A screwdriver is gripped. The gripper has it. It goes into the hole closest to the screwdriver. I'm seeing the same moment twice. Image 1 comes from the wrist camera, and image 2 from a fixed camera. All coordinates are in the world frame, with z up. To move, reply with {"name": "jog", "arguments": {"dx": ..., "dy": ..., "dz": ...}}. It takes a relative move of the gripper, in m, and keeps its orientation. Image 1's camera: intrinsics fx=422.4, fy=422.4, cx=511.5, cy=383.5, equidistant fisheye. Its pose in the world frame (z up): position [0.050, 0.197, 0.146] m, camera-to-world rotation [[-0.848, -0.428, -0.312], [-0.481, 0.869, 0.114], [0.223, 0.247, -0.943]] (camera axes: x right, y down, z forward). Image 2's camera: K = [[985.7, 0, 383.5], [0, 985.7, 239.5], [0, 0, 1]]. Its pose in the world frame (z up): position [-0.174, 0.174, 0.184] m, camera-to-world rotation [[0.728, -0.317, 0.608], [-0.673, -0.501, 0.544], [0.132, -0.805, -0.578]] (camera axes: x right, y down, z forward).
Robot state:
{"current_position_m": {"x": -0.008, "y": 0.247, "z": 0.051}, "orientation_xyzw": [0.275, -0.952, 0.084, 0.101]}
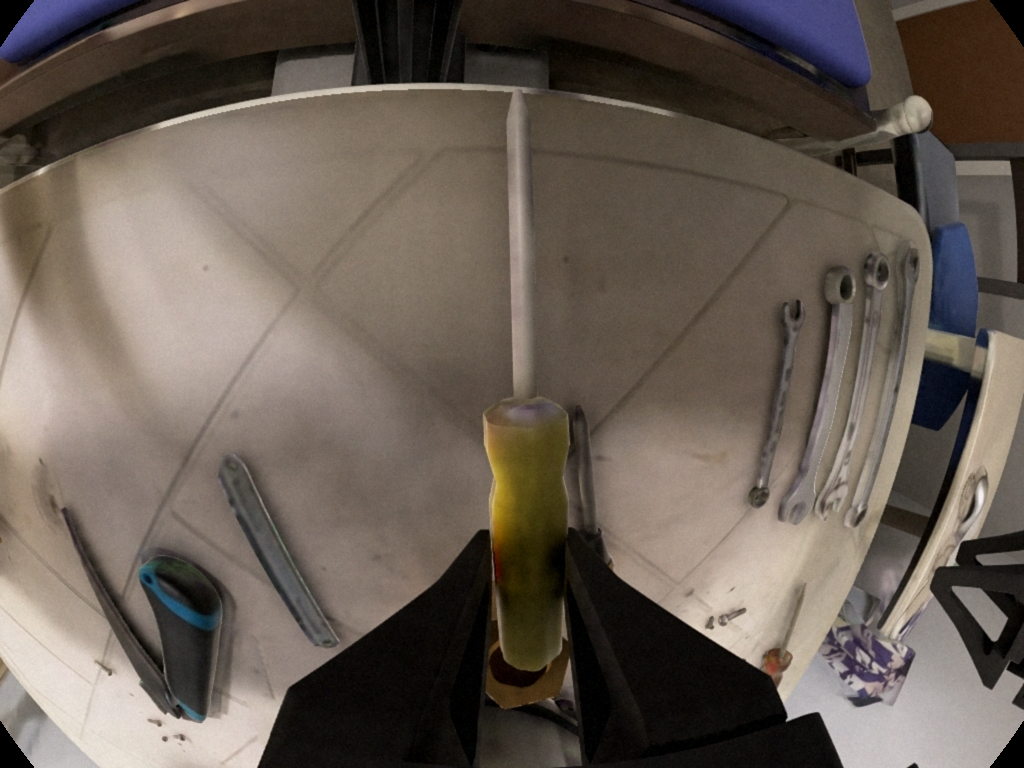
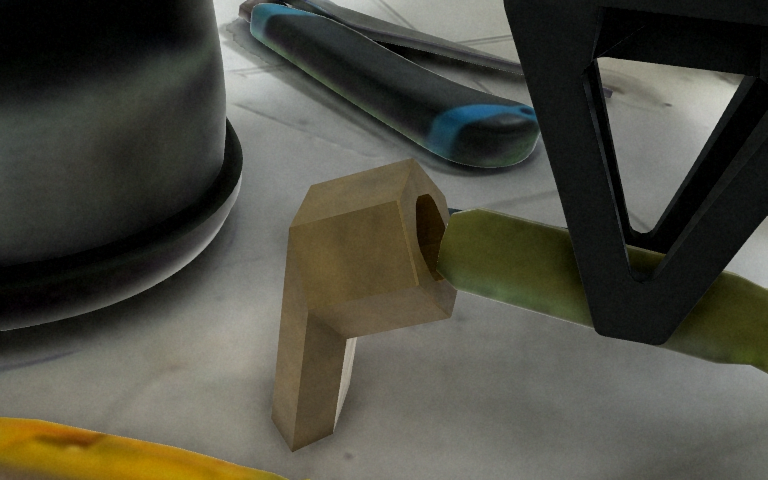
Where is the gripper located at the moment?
{"x": -0.008, "y": 0.247, "z": 0.051}
